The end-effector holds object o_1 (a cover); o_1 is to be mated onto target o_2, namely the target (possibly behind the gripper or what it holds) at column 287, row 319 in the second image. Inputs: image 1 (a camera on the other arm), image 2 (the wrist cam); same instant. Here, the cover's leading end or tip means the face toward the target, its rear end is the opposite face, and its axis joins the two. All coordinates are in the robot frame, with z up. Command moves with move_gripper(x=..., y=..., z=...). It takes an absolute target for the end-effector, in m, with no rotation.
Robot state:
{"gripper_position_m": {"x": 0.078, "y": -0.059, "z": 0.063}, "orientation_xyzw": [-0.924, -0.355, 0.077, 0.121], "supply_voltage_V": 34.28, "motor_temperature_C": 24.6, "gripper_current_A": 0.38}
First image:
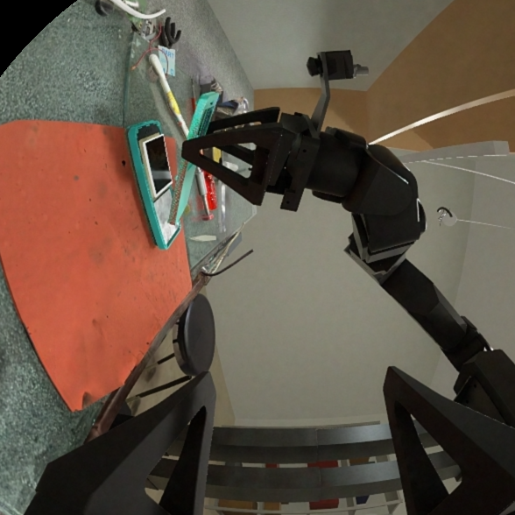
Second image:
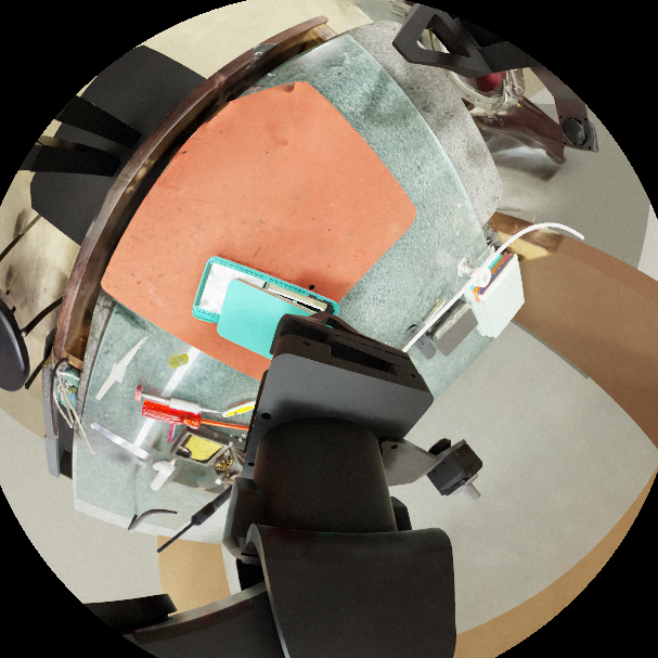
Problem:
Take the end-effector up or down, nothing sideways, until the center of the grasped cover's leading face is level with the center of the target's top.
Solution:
move_gripper(x=0.078, y=-0.059, z=0.036)
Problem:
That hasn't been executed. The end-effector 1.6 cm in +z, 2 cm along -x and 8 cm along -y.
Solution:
move_gripper(x=0.058, y=-0.139, z=0.079)
